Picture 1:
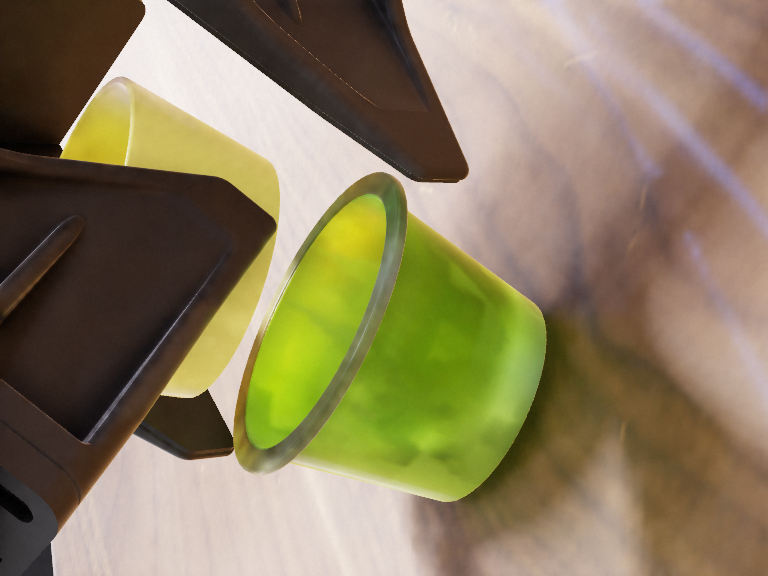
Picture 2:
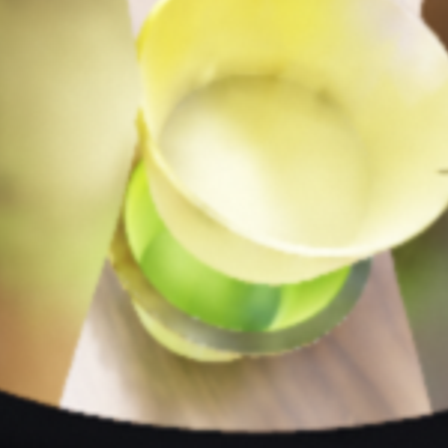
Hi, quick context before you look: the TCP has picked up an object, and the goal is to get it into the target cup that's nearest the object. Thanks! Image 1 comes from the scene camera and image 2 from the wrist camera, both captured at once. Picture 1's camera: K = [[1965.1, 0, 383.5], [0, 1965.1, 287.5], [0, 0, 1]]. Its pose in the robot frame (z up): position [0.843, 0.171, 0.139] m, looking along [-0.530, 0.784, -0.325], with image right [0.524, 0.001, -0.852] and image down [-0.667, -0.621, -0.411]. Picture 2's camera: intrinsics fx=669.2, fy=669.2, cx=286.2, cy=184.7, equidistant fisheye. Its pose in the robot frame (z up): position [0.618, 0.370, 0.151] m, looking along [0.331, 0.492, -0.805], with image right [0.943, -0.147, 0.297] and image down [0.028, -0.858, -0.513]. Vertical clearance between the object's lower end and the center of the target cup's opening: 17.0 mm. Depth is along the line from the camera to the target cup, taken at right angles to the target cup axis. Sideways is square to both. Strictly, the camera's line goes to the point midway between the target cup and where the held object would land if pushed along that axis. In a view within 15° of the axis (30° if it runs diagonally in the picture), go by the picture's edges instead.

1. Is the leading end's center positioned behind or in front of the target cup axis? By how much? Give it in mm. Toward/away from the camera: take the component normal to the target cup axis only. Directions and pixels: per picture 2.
0.3 mm behind

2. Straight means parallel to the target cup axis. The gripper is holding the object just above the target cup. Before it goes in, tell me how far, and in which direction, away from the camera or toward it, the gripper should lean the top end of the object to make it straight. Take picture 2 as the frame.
7 degrees, away from the camera

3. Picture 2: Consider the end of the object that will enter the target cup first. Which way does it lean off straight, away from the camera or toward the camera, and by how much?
Away from the camera, 7°

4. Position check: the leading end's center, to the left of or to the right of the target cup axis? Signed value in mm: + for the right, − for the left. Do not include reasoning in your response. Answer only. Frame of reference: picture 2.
-0.4
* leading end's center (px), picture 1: [224, 277]
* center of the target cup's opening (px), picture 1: [312, 319]
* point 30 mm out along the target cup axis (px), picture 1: [156, 246]
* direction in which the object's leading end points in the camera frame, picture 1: [0.87, 0.30, 0.38]
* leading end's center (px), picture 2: [266, 170]
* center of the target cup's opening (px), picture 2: [244, 217]
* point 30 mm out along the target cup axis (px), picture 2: [289, 130]
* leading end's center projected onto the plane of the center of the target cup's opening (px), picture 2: [242, 215]
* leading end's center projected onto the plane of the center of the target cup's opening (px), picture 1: [311, 318]
